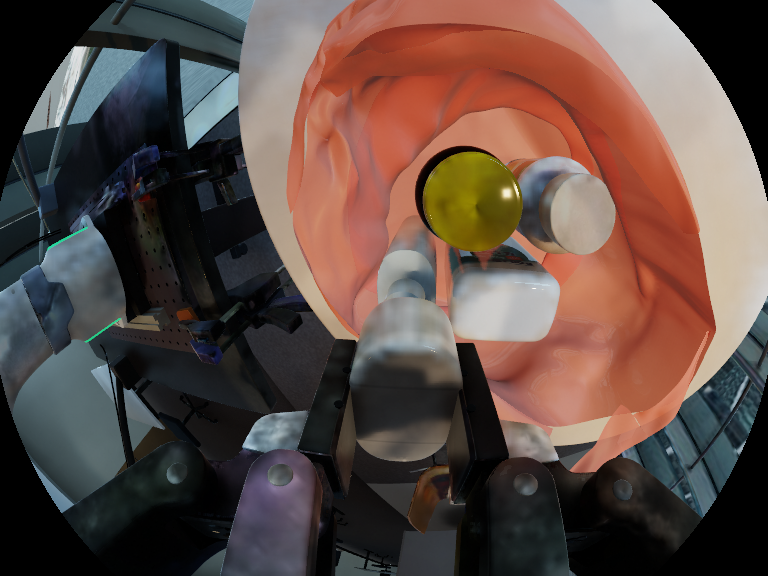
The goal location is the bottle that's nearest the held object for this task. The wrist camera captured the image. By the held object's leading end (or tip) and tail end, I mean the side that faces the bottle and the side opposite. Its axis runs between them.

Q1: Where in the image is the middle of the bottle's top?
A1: (403, 310)

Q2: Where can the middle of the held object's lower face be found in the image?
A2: (404, 365)

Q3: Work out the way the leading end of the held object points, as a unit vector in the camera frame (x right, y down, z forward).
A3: [0.07, -0.40, 0.91]

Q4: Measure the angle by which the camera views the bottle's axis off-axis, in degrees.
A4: 30°

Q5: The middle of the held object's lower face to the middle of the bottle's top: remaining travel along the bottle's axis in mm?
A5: 38.8 mm

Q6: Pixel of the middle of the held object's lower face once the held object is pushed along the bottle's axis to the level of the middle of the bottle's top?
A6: (414, 304)

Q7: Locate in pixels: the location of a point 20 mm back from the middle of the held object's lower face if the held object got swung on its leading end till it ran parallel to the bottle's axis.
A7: (396, 417)

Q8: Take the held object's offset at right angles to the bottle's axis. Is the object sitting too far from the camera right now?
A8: No

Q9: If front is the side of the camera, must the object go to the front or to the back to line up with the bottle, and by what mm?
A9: To the back, 3.9 mm.

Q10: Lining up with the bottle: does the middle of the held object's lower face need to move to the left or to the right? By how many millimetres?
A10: Left, 4.2 mm

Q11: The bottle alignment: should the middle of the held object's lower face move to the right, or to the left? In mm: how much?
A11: Left, 4.2 mm

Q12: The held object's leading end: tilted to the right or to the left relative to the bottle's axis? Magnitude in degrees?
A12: Left, 5°

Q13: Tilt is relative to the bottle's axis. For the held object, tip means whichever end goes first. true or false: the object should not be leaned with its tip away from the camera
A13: true

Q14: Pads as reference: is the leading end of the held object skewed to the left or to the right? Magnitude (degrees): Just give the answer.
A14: 0°
